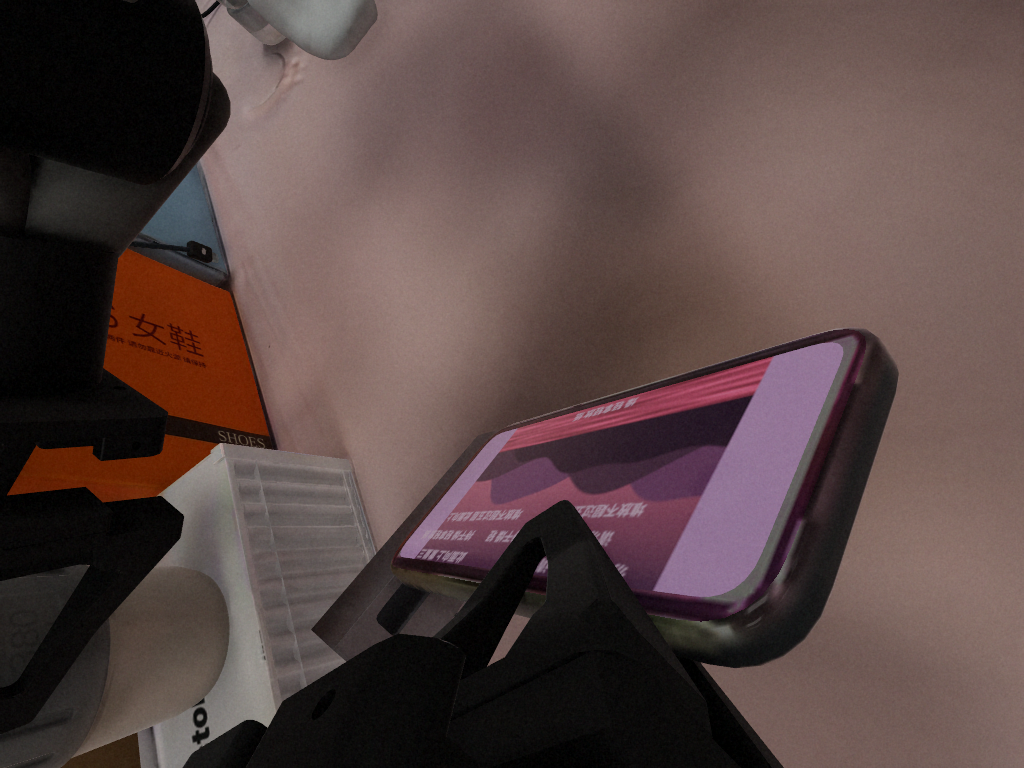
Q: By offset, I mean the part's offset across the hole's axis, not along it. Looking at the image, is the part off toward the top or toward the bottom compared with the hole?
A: It's off toward the top of the image.
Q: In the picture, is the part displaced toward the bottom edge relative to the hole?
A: No
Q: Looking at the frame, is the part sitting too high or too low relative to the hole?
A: Too high
